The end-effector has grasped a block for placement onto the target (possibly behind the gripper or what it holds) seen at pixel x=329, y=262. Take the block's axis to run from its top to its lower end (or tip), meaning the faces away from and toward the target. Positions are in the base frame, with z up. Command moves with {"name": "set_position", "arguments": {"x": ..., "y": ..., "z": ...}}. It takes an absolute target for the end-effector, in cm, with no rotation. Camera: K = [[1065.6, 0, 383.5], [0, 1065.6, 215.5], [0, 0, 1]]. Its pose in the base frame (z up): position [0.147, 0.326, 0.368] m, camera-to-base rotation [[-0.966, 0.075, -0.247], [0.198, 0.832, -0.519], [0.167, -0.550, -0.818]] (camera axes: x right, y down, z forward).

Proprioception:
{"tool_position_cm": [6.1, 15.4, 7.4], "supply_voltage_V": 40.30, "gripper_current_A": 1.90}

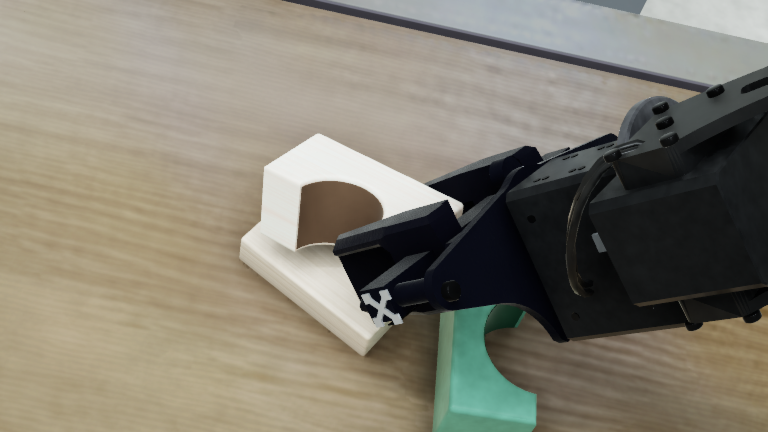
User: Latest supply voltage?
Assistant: 40.30 V
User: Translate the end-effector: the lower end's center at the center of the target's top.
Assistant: {"name": "set_position", "arguments": {"x": 6.8, "y": 14.9, "z": 6.1}}
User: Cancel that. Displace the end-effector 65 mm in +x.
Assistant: {"name": "set_position", "arguments": {"x": 12.6, "y": 15.4, "z": 7.4}}
